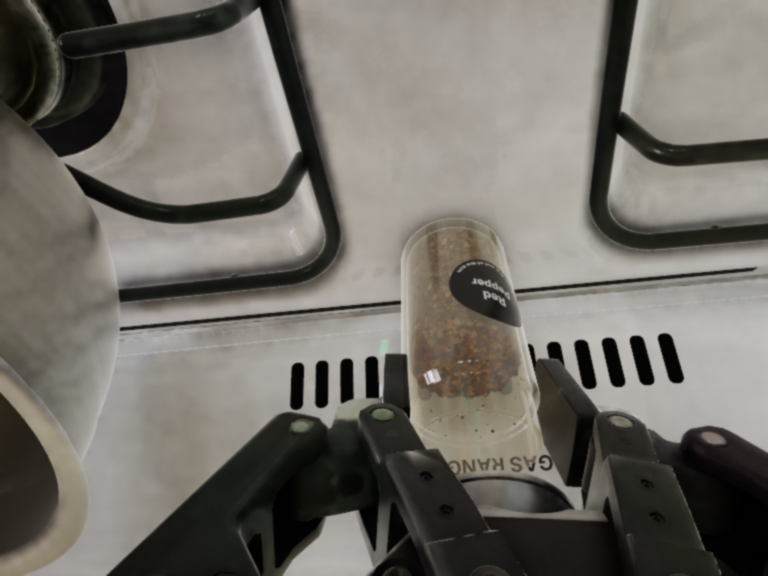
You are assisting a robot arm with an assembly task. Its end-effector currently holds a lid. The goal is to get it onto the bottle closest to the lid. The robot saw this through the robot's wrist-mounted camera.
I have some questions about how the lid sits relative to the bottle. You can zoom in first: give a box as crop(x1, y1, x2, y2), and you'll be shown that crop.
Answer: crop(360, 276, 660, 576)
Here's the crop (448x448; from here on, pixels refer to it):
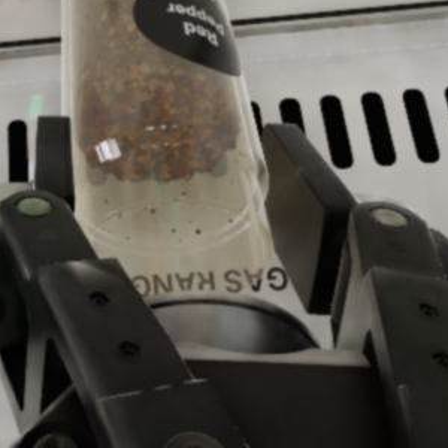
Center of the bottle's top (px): (172, 259)
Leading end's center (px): (187, 376)
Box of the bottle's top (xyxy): [72, 199, 273, 310]
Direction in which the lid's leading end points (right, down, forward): [0.02, -0.52, 0.85]
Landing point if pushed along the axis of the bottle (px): (173, 259)
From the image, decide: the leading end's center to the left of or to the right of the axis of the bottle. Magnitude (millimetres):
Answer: Right, 0.2 mm
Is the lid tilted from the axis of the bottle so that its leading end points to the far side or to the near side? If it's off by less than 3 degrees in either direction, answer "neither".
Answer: Far side
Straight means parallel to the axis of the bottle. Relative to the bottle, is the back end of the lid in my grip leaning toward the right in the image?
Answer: Yes
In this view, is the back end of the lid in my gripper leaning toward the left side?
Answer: No
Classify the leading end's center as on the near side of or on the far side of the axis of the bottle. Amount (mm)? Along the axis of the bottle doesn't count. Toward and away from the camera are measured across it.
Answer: 0.0 mm
